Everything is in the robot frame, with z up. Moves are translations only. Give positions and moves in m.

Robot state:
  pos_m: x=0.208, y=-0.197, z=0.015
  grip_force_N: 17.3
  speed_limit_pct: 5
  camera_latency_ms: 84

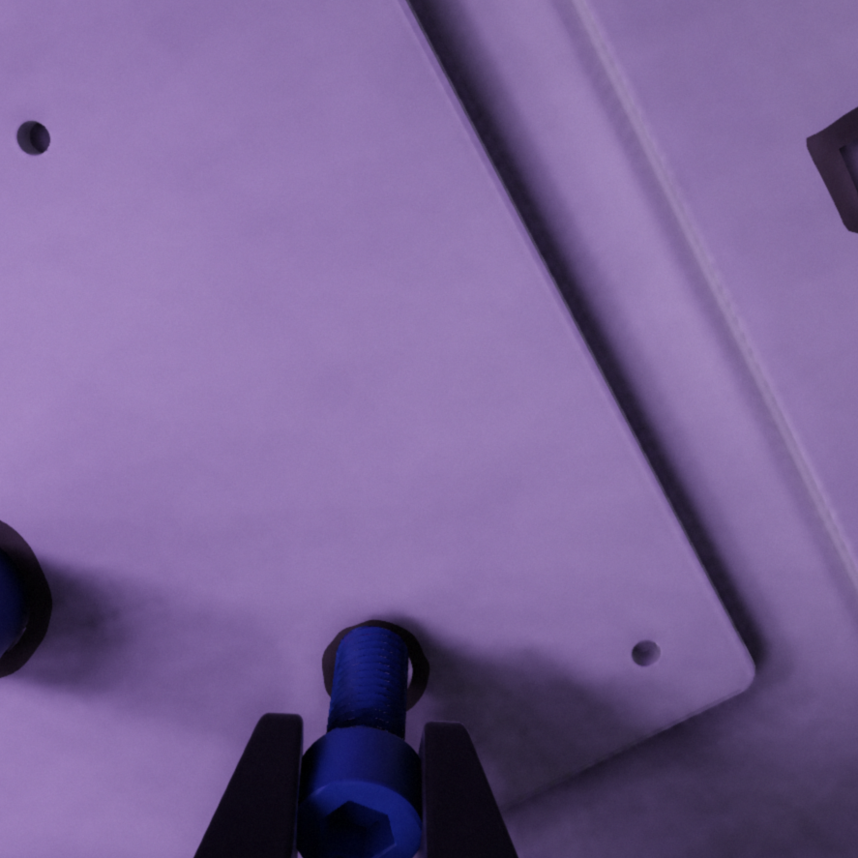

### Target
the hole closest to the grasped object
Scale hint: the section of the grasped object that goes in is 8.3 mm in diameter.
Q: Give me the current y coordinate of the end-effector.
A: -0.197
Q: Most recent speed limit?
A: 5%
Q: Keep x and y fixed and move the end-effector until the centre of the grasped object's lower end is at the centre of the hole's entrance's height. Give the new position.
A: x=0.208, y=-0.197, z=0.011
